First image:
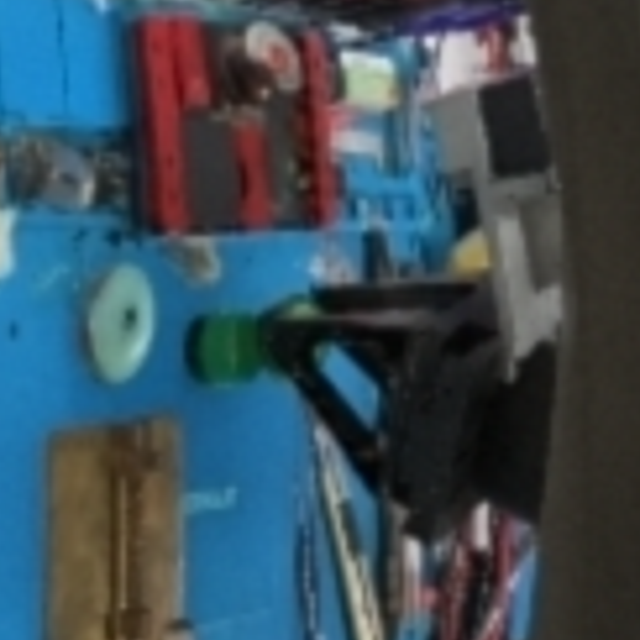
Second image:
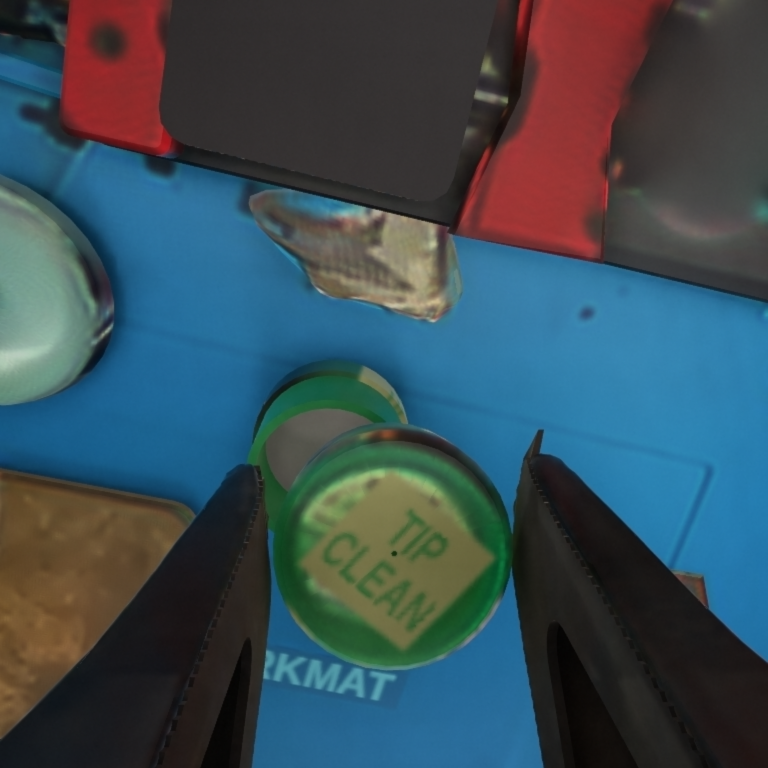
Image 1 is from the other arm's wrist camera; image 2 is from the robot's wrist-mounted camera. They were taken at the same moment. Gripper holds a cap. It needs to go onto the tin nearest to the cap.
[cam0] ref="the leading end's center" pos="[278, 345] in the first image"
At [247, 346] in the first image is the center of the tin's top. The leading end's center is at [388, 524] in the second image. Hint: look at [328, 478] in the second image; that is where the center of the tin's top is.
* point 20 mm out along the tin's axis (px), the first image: [287, 343]
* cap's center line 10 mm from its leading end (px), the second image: [391, 540]
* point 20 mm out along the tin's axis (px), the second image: [322, 543]
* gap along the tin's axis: 9.6 mm
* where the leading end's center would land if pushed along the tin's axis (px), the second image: [385, 495]
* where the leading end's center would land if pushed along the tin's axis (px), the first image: [259, 347]
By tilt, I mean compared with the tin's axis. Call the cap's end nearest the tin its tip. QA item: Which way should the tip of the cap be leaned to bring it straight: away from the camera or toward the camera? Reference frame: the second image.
The tip should be leaned 17° toward the camera.
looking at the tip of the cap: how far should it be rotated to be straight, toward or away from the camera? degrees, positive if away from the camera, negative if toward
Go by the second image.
-17°
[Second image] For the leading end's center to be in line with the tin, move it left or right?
left
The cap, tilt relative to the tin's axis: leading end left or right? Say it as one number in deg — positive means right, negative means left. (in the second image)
0
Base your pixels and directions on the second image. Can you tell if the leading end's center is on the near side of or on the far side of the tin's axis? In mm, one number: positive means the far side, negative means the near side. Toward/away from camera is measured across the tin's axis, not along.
2.9
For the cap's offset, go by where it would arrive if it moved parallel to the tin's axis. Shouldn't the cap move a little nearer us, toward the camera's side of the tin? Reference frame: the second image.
Yes
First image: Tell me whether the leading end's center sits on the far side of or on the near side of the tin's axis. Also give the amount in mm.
9.4 mm to the far side
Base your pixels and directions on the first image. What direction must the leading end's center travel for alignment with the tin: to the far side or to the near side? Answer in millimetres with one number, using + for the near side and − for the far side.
9.4
